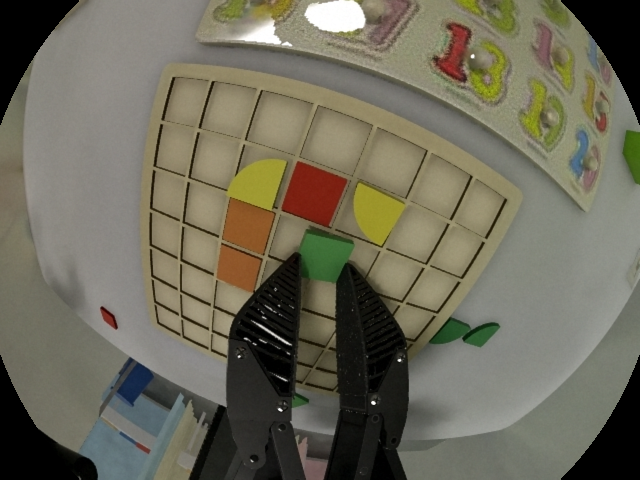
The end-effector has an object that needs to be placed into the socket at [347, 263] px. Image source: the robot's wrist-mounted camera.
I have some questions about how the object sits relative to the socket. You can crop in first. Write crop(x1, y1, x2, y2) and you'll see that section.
crop(190, 120, 380, 310)
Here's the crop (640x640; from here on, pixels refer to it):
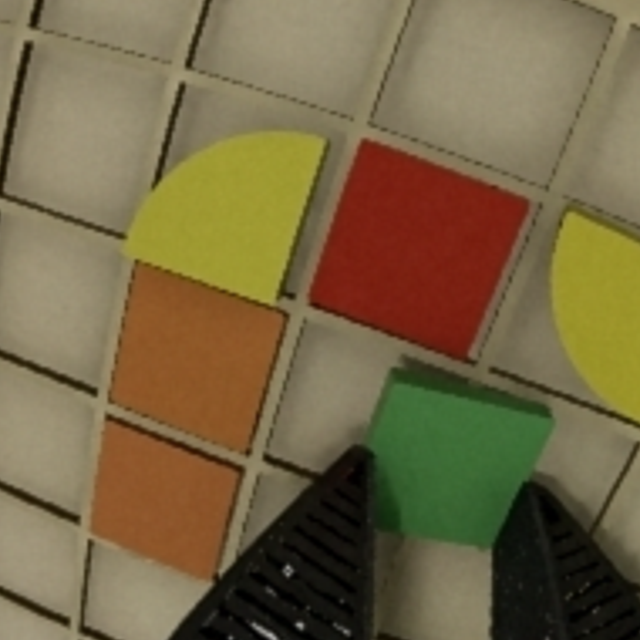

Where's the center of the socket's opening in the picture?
(531, 483)

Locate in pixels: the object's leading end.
(442, 455)

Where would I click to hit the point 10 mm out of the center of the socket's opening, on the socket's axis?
(532, 514)

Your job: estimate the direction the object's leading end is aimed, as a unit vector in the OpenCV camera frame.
[-0.17, -0.51, 0.84]

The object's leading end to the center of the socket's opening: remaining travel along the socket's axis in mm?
5 mm

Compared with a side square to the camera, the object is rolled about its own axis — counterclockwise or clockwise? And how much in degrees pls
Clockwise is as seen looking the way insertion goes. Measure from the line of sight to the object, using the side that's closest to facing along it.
35 degrees clockwise

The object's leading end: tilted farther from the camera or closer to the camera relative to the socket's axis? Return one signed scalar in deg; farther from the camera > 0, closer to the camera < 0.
-7

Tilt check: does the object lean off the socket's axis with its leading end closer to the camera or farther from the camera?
Closer

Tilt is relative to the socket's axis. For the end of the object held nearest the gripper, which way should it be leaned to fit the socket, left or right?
left

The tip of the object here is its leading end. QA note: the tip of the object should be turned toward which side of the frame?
Right

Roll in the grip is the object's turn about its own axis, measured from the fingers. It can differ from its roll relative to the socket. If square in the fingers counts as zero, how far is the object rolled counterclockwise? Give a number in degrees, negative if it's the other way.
0

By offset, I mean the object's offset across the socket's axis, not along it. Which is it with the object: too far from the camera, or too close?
Too close to the camera, 6 mm.

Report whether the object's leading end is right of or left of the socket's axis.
Left

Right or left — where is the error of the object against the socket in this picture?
Left
